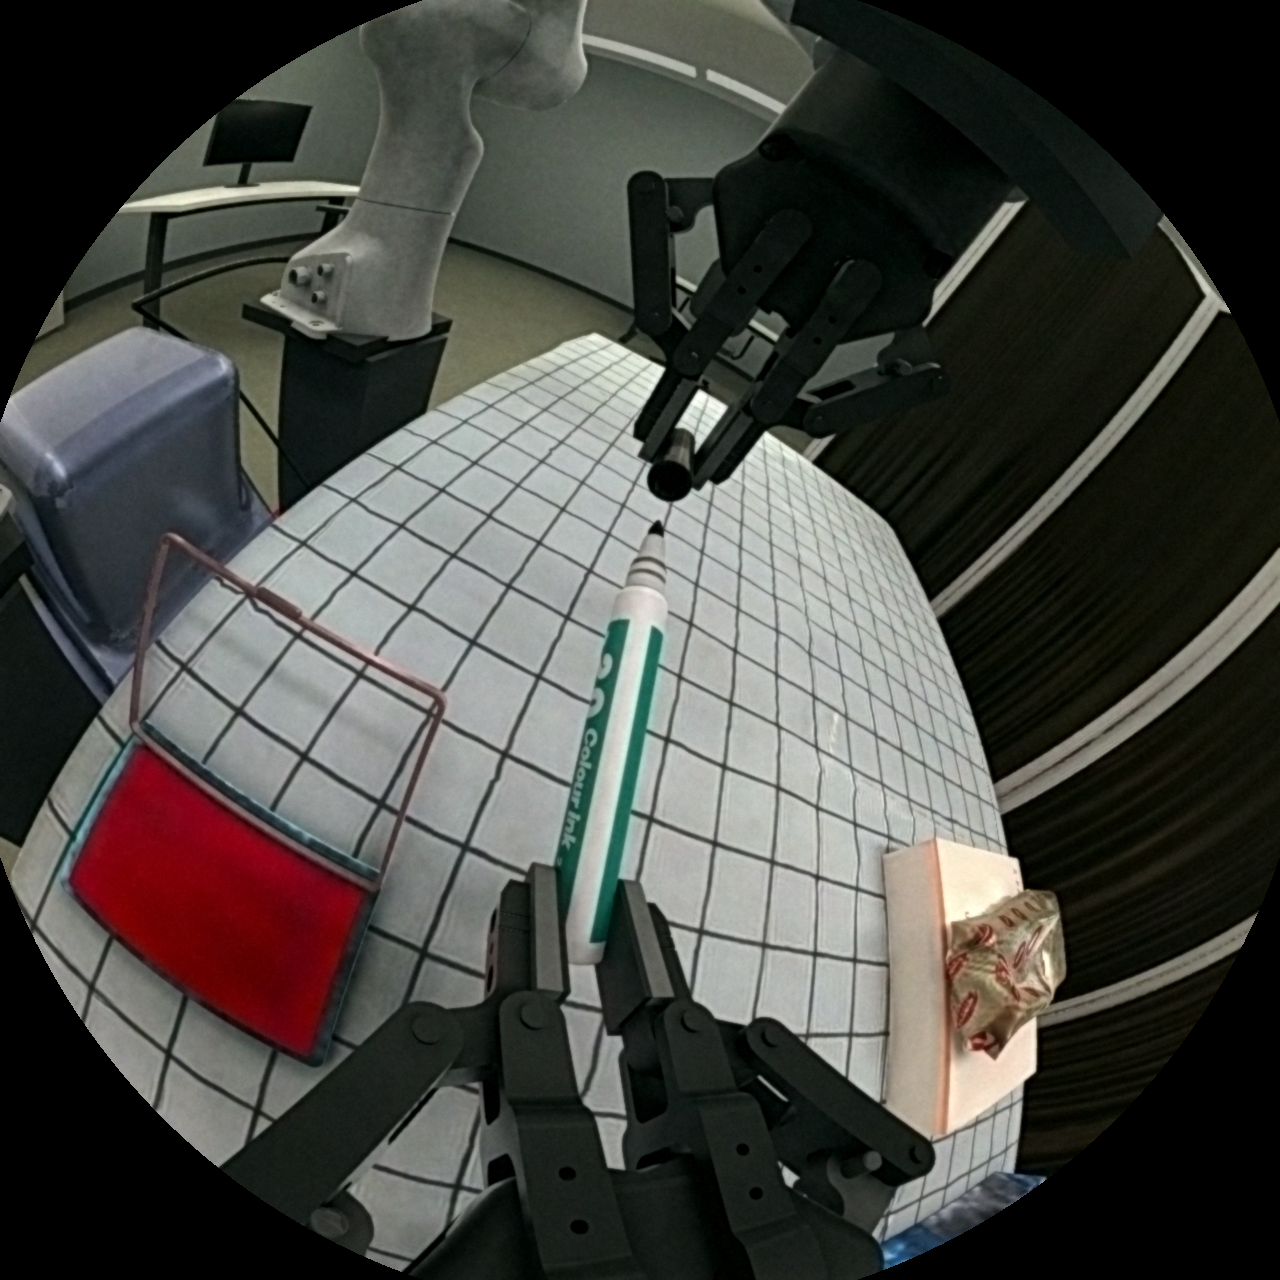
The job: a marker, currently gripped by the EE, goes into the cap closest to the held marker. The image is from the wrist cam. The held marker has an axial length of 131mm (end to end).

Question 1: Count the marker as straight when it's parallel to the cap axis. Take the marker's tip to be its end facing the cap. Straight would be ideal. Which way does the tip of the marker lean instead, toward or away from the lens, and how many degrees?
Toward the lens, 22°

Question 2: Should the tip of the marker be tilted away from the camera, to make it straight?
Yes

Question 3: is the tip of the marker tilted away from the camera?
no

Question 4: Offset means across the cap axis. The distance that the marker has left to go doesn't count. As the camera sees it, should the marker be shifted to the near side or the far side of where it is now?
the near side

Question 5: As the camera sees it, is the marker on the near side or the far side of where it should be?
the far side

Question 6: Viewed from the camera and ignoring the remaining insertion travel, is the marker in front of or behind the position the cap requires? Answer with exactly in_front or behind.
behind
